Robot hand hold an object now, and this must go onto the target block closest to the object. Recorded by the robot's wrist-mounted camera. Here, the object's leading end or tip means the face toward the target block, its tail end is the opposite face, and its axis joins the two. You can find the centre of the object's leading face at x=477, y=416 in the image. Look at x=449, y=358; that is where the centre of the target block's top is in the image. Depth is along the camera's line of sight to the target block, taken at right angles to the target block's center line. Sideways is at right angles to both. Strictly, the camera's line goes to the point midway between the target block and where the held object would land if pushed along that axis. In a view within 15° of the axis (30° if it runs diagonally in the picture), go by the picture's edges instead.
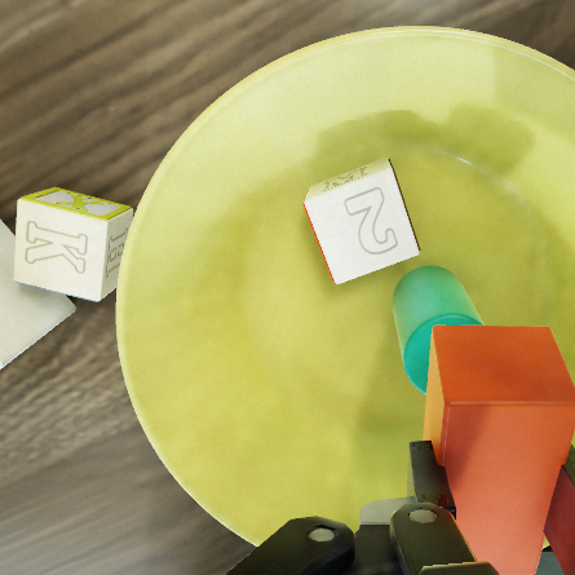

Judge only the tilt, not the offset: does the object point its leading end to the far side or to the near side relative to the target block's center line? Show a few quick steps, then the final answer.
Leading end at x=477, y=416
20 mm back along its center line: x=488, y=470
If it were straight, that would be at x=491, y=453
The difference has a component of 17.0 px to the far side
At about 3.55 px/mm, that's 17.0 / 3.55 = 4.8 mm
Its tail end leans asin(4.8 / 20) = 14° that way, so its leading end points to the near side
So: near side
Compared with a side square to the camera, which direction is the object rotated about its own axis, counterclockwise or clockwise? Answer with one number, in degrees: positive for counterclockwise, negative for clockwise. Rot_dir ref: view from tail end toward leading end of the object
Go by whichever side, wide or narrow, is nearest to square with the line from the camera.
-15
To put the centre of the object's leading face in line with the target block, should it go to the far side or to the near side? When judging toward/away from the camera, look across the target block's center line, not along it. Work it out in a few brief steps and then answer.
Leading end at x=477, y=416, target block at x=449, y=358
Gap along the axis ≈ 31.3 mm
Pushed straight on, it lands at x=460, y=372
Its miss has a component of 16.6 px to the far side
Scale that way ≈ 2.97 px/mm
Offset = 16.6 / 2.97 = 5.6 mm
So: near side
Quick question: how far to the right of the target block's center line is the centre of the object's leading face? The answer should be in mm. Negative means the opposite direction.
1.6
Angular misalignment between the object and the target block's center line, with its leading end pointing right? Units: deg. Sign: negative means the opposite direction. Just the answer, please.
6
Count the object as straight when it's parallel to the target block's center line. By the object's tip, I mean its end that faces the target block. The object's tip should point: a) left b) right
a
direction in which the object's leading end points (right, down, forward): [-0.02, -0.62, 0.78]
